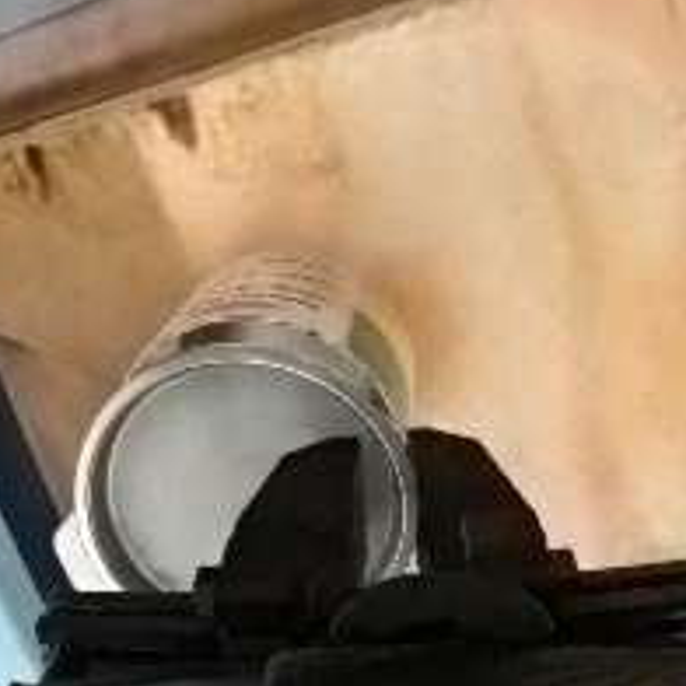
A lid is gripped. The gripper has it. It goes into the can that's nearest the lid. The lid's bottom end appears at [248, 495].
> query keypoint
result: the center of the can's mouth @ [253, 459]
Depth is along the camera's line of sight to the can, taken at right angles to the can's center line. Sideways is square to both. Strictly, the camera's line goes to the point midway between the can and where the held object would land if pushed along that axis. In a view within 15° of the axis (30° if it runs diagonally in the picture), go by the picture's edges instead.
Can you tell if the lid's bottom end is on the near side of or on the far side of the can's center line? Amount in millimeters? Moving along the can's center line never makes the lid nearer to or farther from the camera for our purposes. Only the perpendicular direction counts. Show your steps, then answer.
Leading end at [248, 495], can at [253, 459]
Gap along the axis ≈ 12.0 mm
Pushed straight in, it lands at [259, 467]
Its miss has a component of 4.4 px to the far side
Scale that way ≈ 4.48 px/mm
Offset = 4.4 / 4.48 = 1.0 mm
Answer: far side, 1.0 mm
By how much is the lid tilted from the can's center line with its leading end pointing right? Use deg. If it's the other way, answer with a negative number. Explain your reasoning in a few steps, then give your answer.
Leading end at [248, 495]
10 mm back along its center line: [241, 516]
If it were straight, that would be at [238, 521]
The difference has a component of 1.1 px right
At about 5.7 px/mm, that's 1.1 / 5.7 = 0.2 mm
Its back end leans asin(0.2 / 10) = 1° that way, so its leading end points left
Answer: -1
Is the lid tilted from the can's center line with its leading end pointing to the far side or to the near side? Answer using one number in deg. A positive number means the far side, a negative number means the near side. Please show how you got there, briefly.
If it were straight, the lid would be seen about 30° from end-on
It's seen about 24° from end-on
Its back end leans 30 - 24 = 6° to the near side, so its leading end points to the far side
Answer: 6
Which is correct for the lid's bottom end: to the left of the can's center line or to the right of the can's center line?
right
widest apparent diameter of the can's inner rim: 292 px
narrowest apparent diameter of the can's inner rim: 256 px
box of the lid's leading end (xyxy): [105, 355, 396, 621]
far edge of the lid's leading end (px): [200, 611]
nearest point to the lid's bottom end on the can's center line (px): [241, 487]
